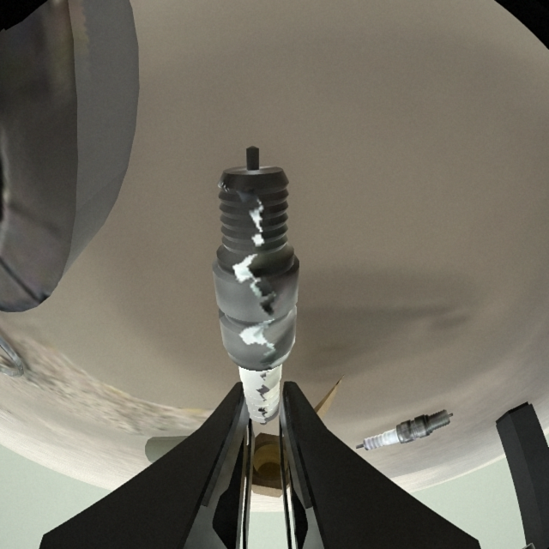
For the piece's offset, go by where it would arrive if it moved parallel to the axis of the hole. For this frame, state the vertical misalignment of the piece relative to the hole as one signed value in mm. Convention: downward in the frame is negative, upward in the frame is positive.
+12 mm

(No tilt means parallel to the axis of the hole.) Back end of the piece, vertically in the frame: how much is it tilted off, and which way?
9°, up

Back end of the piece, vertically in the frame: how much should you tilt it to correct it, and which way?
9°, down

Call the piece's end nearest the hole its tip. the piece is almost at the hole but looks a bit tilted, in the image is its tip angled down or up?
its tip is angled down.

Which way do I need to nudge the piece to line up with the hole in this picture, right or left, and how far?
Right, 3 mm
